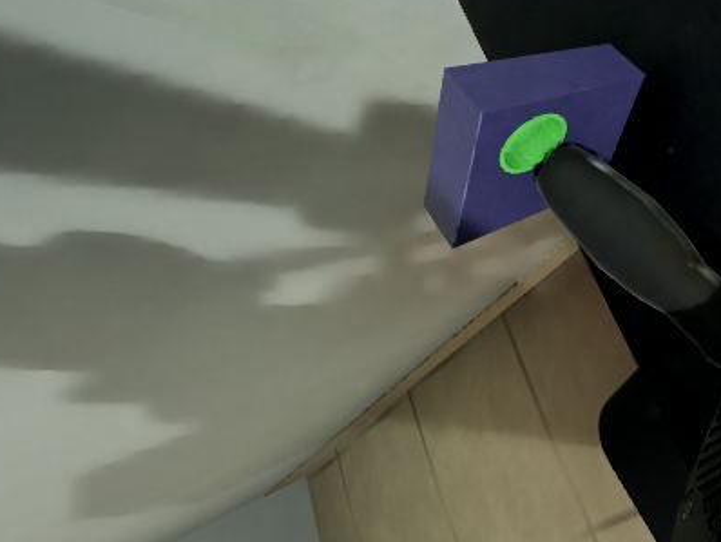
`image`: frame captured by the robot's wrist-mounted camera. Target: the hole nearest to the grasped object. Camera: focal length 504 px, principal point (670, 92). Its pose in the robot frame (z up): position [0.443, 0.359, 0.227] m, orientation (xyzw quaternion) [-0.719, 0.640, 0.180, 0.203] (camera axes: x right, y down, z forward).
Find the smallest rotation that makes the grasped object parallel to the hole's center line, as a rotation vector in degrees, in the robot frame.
[-1, 1, -3]
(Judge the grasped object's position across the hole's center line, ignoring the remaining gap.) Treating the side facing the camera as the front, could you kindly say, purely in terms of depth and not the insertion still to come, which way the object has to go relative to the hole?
Toward the front
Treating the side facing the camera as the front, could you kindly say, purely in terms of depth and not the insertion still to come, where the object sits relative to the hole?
Behind it
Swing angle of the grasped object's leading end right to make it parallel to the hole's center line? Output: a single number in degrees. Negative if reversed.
3
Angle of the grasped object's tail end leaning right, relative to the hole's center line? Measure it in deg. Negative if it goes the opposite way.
3
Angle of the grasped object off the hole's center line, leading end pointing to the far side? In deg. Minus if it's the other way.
0
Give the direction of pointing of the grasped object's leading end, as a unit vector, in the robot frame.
[0.47, 0.88, 0.02]
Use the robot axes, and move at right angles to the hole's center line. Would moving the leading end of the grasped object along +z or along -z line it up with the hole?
+z
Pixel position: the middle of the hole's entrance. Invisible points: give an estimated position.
(534, 144)
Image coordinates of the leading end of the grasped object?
(553, 162)
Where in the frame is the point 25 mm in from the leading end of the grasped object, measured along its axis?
(589, 198)
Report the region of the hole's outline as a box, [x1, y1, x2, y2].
[504, 117, 562, 169]
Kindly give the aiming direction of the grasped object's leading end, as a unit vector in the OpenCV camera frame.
[-0.71, -0.55, 0.44]
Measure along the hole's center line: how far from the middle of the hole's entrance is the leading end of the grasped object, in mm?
6.9 mm
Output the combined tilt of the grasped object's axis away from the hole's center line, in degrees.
3
